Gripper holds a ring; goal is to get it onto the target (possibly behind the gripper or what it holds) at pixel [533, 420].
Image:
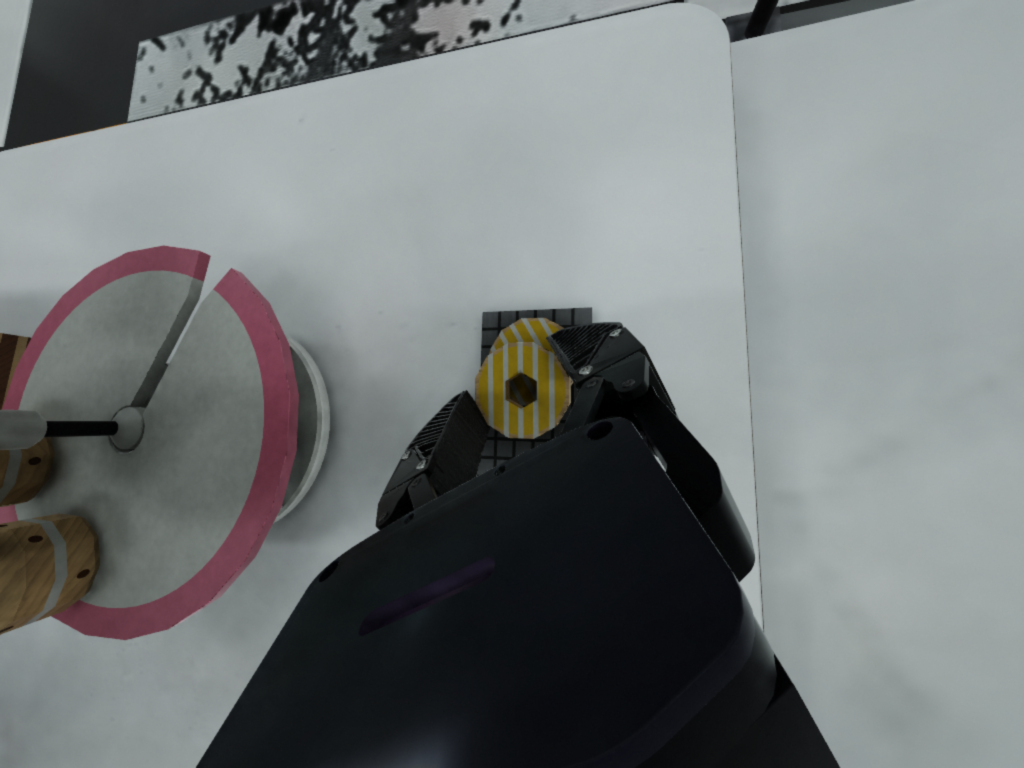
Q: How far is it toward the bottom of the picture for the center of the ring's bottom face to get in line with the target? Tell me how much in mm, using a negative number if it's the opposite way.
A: 18.2
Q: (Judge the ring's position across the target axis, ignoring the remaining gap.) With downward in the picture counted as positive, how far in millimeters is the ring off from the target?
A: -18.2 mm
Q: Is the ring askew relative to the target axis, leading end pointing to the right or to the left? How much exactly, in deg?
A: Right, 2°
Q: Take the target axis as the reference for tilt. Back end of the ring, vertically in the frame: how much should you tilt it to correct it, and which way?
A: 8°, up
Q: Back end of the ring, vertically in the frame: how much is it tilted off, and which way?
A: 8°, down
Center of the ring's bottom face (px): x=524, y=389
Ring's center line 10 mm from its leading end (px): x=520, y=390
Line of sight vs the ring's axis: 12°
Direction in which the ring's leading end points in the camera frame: [0.24, -0.02, 0.97]
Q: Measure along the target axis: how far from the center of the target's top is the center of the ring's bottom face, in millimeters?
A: Can't tell exactly when looking along the axis: probably 2 to 24 mm. A side view would settle it.
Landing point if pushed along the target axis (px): x=528, y=392
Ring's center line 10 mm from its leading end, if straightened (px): x=521, y=388
